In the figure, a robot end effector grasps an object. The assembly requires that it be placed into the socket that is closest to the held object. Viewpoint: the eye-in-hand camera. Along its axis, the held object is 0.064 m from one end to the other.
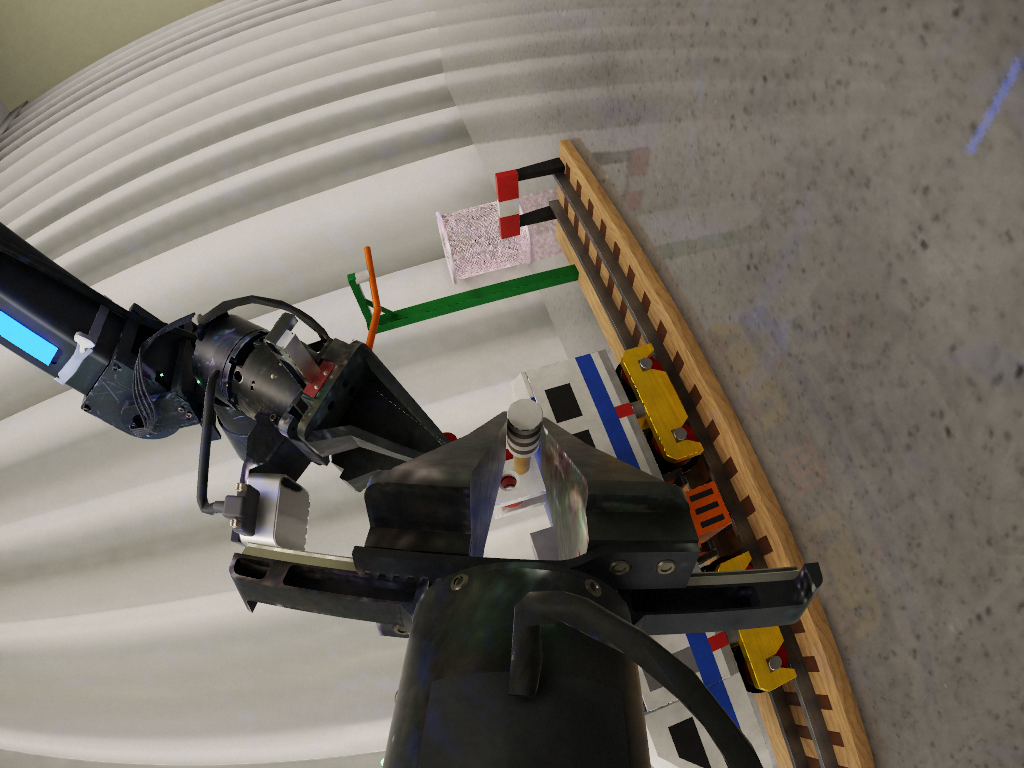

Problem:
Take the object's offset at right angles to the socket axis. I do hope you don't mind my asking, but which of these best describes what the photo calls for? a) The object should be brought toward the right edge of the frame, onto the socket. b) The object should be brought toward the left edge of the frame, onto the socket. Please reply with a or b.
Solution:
b

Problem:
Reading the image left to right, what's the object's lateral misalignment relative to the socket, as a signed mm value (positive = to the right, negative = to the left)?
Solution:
+6.7 mm

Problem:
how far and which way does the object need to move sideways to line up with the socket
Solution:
6.7 mm left

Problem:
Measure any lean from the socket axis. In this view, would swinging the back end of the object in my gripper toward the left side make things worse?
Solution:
No

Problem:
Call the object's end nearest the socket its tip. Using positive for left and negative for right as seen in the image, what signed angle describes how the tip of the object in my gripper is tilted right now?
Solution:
2°
